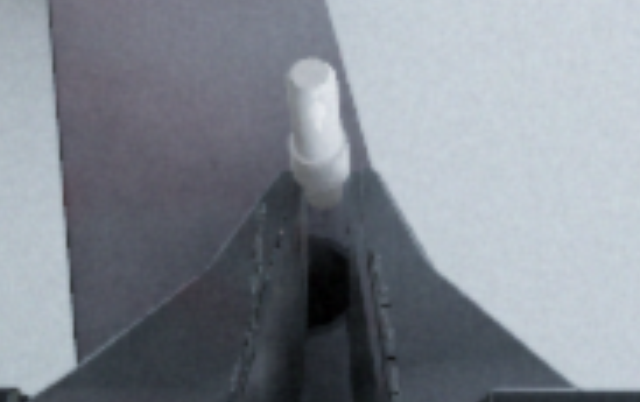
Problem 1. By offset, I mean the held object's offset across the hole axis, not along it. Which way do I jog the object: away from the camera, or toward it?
toward

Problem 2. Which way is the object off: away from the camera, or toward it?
away

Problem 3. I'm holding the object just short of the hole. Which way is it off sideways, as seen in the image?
Right.

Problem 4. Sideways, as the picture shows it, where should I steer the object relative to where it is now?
Further left
